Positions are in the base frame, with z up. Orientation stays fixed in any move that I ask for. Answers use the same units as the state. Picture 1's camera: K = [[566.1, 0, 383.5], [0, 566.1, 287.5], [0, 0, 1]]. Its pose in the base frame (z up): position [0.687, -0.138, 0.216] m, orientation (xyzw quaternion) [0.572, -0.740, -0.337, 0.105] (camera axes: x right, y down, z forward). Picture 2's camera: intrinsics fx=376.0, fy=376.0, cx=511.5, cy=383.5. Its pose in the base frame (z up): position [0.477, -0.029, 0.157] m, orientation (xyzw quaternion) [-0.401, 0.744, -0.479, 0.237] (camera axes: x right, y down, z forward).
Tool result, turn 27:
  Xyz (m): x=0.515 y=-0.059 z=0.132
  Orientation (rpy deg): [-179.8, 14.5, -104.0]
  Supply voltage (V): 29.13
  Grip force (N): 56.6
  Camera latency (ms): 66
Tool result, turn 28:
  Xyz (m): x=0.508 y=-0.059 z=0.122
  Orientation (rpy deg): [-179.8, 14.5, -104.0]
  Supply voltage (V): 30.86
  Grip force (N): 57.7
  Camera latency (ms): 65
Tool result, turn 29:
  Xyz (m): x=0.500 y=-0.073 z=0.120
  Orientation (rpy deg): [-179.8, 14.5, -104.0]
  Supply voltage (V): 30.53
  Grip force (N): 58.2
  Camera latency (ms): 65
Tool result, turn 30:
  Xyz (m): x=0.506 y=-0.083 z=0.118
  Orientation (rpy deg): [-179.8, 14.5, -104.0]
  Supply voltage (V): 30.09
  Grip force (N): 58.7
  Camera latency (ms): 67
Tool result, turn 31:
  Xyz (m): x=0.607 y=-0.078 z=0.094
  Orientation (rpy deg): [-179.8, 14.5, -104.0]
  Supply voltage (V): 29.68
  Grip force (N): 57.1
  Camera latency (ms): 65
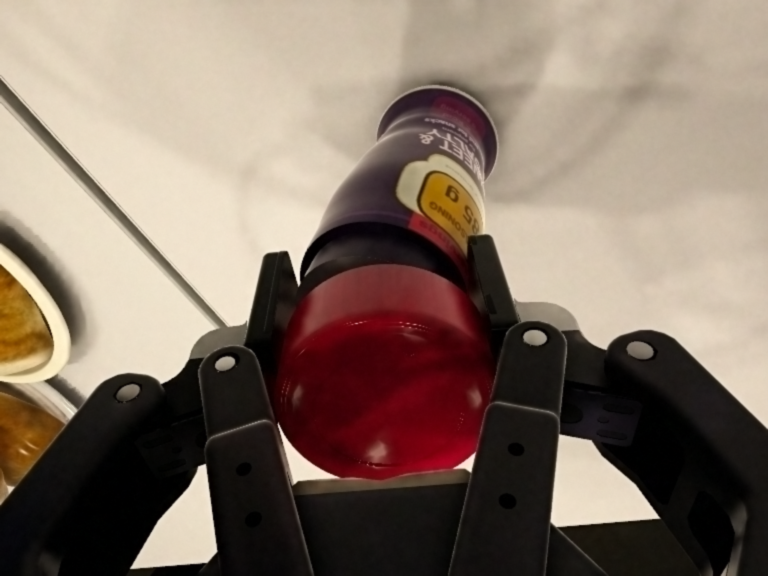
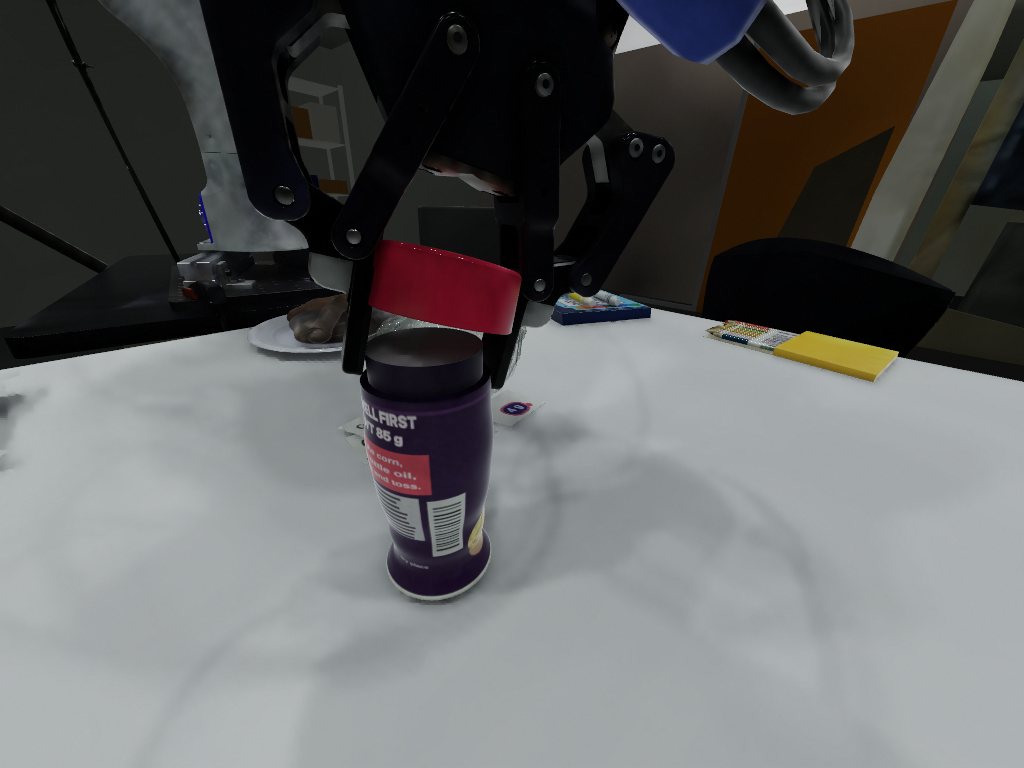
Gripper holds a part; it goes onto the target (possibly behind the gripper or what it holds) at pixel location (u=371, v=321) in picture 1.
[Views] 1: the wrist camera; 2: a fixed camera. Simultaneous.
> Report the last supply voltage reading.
29.68 V
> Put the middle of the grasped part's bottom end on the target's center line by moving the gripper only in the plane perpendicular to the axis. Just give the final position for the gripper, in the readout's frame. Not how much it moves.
x=0.610 y=-0.072 z=0.094
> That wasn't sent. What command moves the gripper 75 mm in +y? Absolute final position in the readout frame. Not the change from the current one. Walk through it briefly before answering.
Now at x=0.607 y=-0.078 z=0.094
Move by x=0.000 y=0.075 z=0.000
x: 0.607 + 0.000 = 0.607
y: -0.078 + 0.075 = -0.003
z: 0.094 + 0.000 = 0.094
Final answer: x=0.607 y=-0.003 z=0.094
